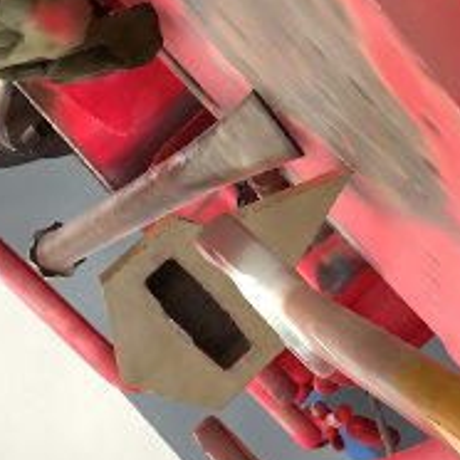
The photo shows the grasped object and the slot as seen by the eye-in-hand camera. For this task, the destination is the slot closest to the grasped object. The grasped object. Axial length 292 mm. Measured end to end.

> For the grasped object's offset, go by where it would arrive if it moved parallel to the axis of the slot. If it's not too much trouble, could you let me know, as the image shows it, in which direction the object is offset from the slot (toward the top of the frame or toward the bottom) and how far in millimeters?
Toward the top of the frame, 25.8 mm

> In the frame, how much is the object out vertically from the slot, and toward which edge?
25.8 mm, toward the top edge

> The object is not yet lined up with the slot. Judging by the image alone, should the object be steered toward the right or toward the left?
Toward the right

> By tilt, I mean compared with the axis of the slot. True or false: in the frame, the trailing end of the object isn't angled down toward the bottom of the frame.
False

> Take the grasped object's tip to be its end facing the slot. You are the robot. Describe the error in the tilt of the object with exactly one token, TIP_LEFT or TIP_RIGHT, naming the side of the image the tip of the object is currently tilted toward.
TIP_LEFT

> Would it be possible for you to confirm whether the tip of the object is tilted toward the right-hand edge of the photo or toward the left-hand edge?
It is tilted toward the left-hand edge.

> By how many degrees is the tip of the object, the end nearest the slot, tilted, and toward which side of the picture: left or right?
5° to the left
